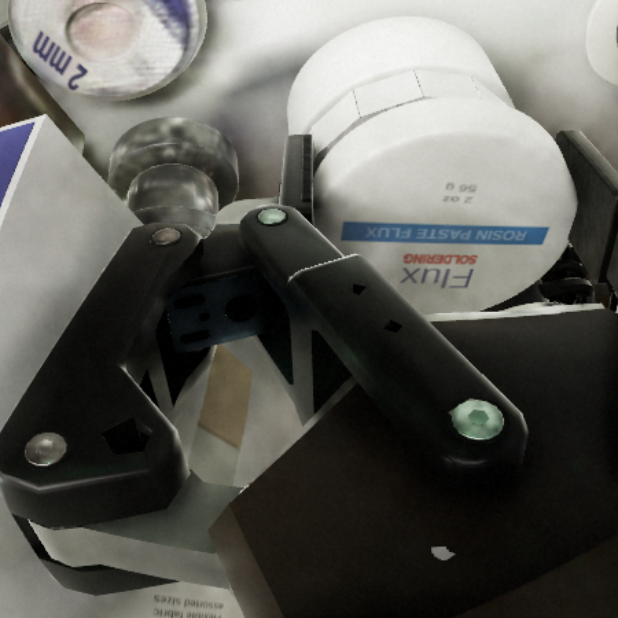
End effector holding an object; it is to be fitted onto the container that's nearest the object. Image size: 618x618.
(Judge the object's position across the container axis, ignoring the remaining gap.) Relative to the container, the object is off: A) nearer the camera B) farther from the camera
A
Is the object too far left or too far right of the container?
right
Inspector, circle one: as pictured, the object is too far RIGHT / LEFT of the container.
Right
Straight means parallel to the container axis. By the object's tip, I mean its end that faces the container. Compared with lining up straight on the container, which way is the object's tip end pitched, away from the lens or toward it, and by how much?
Away from the lens, 8.7°
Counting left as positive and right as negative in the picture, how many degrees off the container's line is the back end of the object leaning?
4.1°
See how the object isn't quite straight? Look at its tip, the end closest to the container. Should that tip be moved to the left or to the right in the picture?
Left
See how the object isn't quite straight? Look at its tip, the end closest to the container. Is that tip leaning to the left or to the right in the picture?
Right
